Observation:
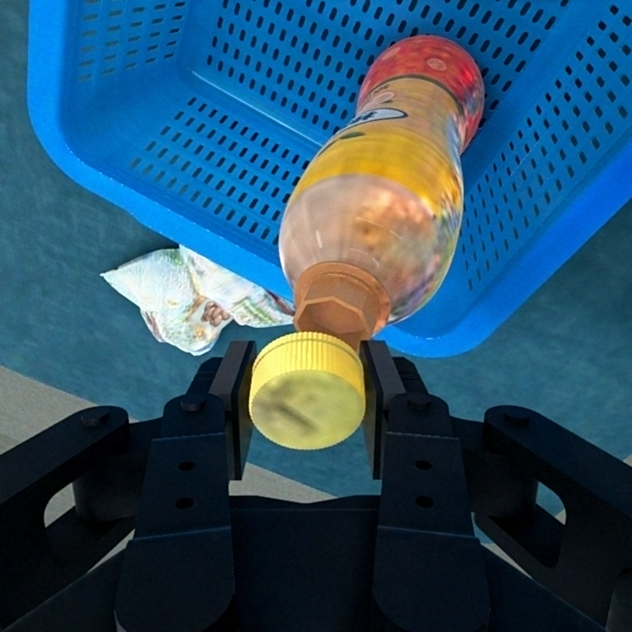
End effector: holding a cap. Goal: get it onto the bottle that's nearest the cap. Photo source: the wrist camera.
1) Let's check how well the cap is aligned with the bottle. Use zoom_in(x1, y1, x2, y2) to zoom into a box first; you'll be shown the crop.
zoom_in(210, 270, 420, 480)
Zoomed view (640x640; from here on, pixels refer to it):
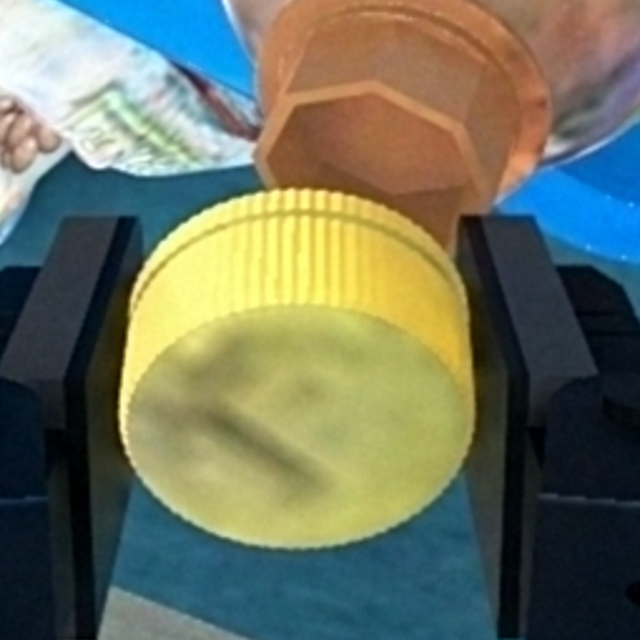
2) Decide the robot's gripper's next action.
Tilt the cap's tail end 14 deg left and 9 deg farther from the camera, pivoting on its leading end. Shift the cap 1.5 mm right and 1.4 mm farther from the camera. Then guide it straight on.
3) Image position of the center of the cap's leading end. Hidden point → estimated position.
(299, 323)
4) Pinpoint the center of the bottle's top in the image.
(370, 178)
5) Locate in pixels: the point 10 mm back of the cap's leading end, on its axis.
(299, 401)
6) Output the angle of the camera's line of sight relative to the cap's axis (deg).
41
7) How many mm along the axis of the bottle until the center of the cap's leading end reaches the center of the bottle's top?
22.3 mm
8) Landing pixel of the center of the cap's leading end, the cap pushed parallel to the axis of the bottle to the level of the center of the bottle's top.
(360, 164)
